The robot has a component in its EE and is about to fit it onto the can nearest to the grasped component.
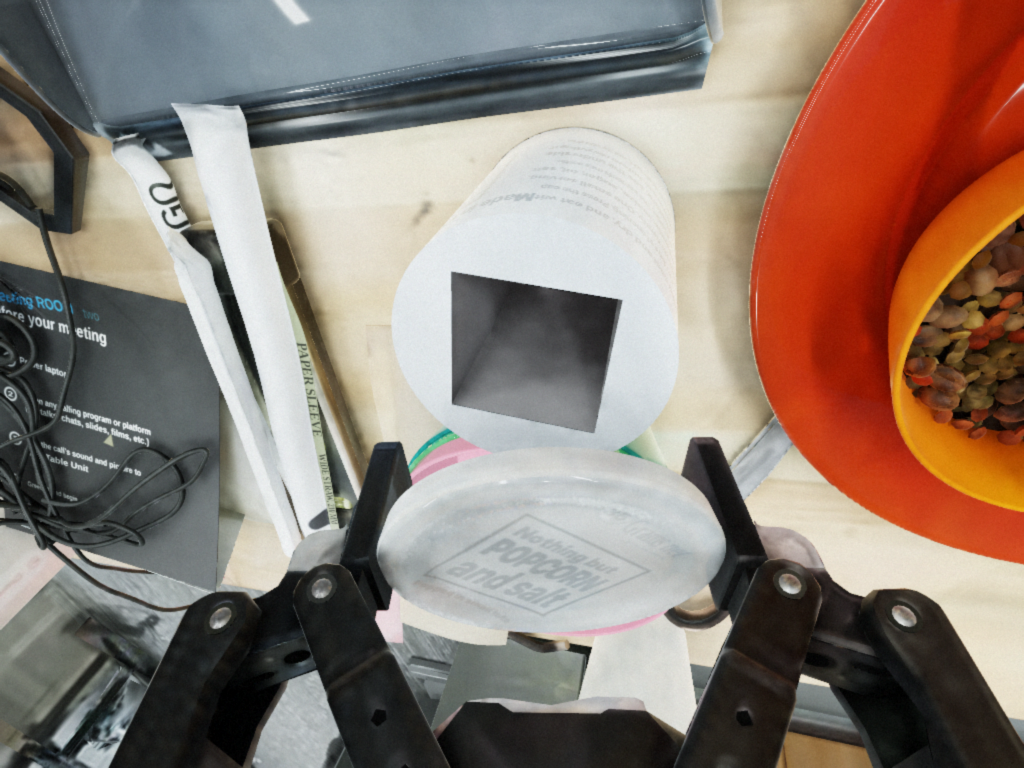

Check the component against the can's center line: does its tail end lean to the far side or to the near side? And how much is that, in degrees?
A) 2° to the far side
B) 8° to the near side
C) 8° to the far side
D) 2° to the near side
C
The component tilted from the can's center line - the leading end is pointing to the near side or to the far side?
near side
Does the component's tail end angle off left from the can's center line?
no
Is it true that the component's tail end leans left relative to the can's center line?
no
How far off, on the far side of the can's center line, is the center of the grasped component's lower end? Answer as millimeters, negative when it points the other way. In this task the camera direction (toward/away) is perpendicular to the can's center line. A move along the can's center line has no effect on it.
+27.7
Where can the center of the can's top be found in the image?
(527, 358)
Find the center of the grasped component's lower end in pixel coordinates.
(547, 543)
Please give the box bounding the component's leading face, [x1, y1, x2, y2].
[384, 445, 715, 606]
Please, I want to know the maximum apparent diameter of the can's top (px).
294 px
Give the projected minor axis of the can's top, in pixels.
243 px
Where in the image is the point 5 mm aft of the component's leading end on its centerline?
(548, 563)
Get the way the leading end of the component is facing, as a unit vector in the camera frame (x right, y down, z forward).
[0.00, -0.73, 0.69]
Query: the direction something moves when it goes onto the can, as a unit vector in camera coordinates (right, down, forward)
[0.23, -0.58, 0.78]
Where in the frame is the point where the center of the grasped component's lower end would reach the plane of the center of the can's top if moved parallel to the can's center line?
(567, 452)
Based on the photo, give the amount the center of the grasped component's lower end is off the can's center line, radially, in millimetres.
32.9 mm
